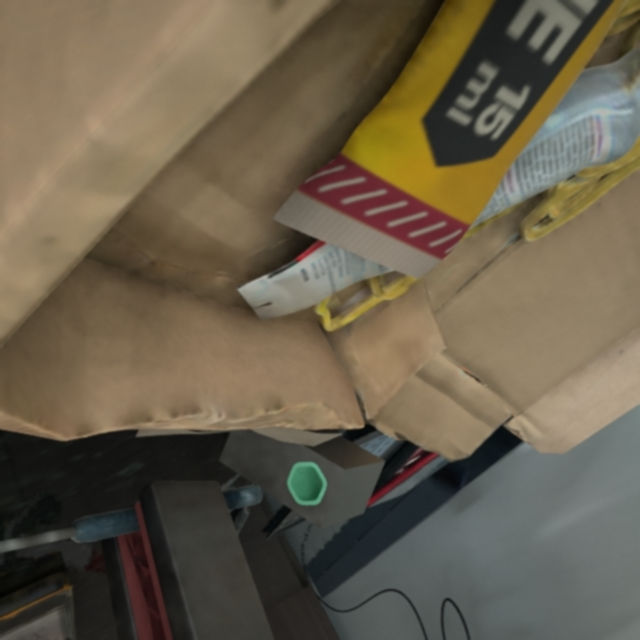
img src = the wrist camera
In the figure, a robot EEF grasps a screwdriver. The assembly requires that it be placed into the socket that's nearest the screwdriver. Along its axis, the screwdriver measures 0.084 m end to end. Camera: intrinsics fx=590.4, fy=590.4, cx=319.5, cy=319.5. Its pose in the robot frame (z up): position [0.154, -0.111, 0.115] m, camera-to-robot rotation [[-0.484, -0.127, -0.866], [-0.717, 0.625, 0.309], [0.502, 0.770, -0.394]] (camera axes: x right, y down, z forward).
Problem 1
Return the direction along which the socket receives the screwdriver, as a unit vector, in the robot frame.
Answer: [-1.00, 0.00, 0.00]

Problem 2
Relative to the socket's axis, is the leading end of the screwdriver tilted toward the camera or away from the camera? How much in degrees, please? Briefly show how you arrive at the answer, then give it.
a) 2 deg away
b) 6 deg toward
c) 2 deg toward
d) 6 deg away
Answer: If it were straight, the screwdriver would be seen about 36° from end-on
It's seen about 42° from end-on
Its tail end leans 42 - 36 = 6° away from the camera, so its leading end points toward the camera
Answer: b

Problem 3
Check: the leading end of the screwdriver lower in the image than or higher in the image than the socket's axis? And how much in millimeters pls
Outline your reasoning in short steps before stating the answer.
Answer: Leading end at [258, 493], socket at [306, 483]
Gap along the axis ≈ 26.0 mm
Pushed straight in, it lands at [308, 482]
Its miss has a component of 0.4 px up in the image
Scale that way ≈ 3.49 px/mm
Offset = 0.4 / 3.49 = 0.1 mm
Answer: higher, 0.1 mm

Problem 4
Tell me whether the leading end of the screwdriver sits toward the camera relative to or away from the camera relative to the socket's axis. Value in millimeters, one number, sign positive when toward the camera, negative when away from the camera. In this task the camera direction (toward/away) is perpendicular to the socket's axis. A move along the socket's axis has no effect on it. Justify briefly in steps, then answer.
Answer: Leading end at [258, 493], socket at [306, 483]
Gap along the axis ≈ 26.0 mm
Pushed straight in, it lands at [308, 482]
Its miss has a component of 2.4 px toward the camera
Scale that way ≈ 2.91 px/mm
Offset = 2.4 / 2.91 = 0.8 mm
Answer: 0.8

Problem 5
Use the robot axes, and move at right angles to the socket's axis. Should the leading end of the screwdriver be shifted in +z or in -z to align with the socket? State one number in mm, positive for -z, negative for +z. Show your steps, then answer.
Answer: Move down in the image ≈ 0.1 mm, along [0.00, 0.36, 0.93]
Move away from the camera ≈ 0.8 mm, along [0.00, 0.93, -0.36]
z: 0.1 × 0.93 + 0.8 × -0.36 = -0.2 mm
Answer: 0.2
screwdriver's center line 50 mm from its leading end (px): [83, 529]
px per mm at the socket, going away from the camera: 2.9
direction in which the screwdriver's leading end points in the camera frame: [0.58, 0.10, 0.81]
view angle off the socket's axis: 31 deg
